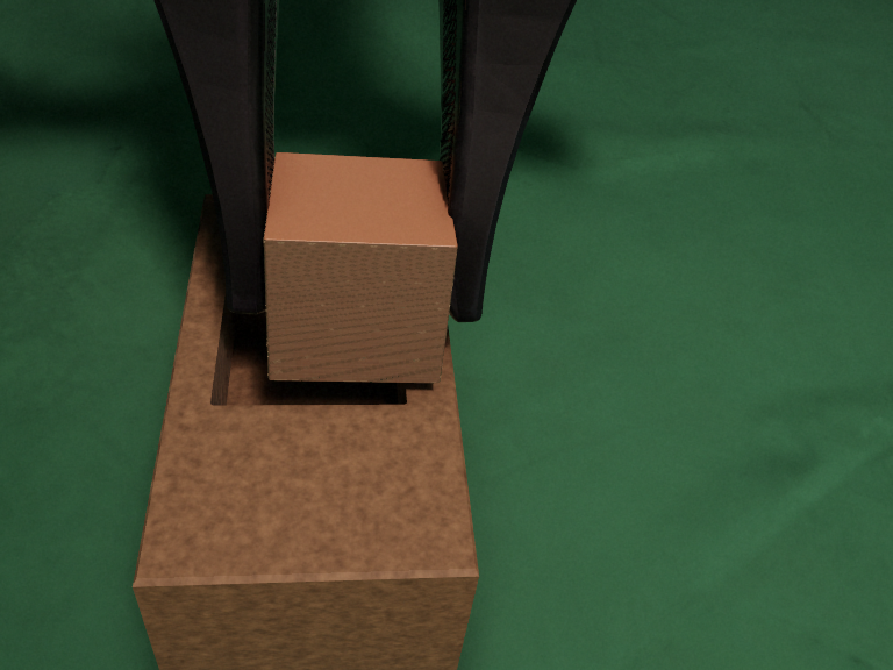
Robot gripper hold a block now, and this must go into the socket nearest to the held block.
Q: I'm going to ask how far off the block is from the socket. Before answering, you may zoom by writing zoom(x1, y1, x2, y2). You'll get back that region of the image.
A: zoom(20, 30, 560, 570)
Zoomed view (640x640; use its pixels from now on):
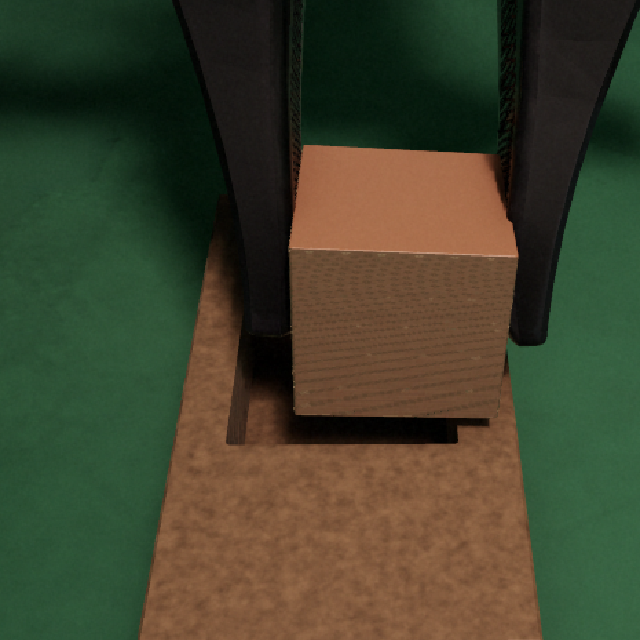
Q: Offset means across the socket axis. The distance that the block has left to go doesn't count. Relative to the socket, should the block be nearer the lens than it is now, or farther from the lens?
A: Farther
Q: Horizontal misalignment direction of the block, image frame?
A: right
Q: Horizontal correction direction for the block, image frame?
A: left
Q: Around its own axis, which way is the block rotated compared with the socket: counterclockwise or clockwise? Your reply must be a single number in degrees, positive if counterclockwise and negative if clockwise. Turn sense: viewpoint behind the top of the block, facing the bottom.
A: -0.5
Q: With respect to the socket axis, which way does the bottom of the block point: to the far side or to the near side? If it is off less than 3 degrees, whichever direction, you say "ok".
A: near side
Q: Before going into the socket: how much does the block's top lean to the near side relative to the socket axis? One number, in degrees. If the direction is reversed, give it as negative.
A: -6.6
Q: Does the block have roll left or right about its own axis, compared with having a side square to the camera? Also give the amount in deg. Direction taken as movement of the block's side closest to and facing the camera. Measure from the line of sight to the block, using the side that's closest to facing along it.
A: right, 2.1 degrees
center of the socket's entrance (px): (346, 364)
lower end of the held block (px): (396, 357)
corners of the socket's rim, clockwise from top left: (245, 294), (448, 296), (458, 443), (225, 444)
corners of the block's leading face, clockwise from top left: (306, 301), (483, 306), (498, 419), (293, 416)
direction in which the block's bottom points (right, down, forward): [-0.10, 0.78, 0.62]
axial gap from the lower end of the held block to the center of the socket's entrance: 3.2 mm
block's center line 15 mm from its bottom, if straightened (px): (398, 287)
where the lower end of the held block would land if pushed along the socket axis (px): (396, 370)
